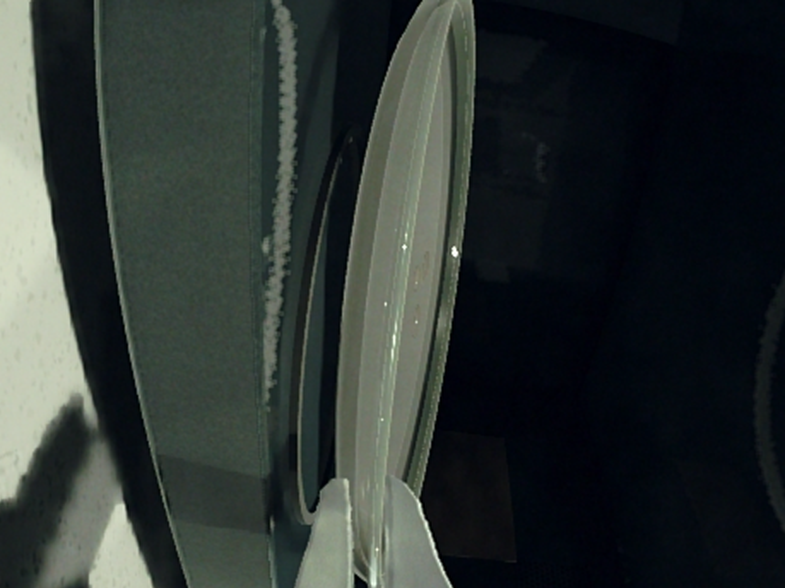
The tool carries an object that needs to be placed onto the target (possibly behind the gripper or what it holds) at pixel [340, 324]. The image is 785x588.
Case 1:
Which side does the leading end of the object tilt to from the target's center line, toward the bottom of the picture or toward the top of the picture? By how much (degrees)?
1 degree up

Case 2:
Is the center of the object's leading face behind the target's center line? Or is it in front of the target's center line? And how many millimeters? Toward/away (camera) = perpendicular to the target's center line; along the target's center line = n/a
Hard to tell from this view: probably between 1.0 mm in front and 27.0 mm behind. I'd look again from closer, or from another side.

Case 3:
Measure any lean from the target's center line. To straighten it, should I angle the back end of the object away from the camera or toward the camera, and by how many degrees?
Away from the camera, 7 degrees

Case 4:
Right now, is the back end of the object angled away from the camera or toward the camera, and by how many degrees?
Toward the camera, 7 degrees
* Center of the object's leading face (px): (407, 287)
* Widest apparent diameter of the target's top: 404 px
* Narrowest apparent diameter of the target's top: 51 px
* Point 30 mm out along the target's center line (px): (404, 332)
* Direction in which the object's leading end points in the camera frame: [-0.97, -0.16, 0.17]
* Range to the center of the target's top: 25.7 cm
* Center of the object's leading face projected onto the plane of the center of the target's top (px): (347, 280)
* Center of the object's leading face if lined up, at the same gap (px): (401, 332)
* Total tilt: 7 degrees
